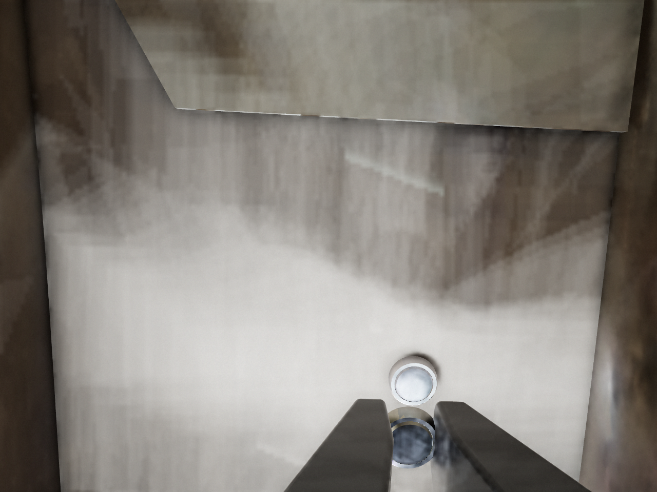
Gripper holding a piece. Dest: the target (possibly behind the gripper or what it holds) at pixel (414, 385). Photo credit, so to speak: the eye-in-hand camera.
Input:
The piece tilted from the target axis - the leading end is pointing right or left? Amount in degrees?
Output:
right, 1 degree
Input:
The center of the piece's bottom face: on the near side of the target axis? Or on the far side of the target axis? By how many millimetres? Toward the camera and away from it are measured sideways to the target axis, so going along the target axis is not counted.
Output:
near side, 4.7 mm
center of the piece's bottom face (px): [406, 432]
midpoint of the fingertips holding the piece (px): [399, 433]
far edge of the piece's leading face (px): [413, 458]
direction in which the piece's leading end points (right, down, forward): [0.00, -0.28, 0.96]
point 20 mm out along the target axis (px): [428, 441]
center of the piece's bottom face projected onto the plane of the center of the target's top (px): [393, 365]
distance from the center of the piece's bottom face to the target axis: 5.5 mm
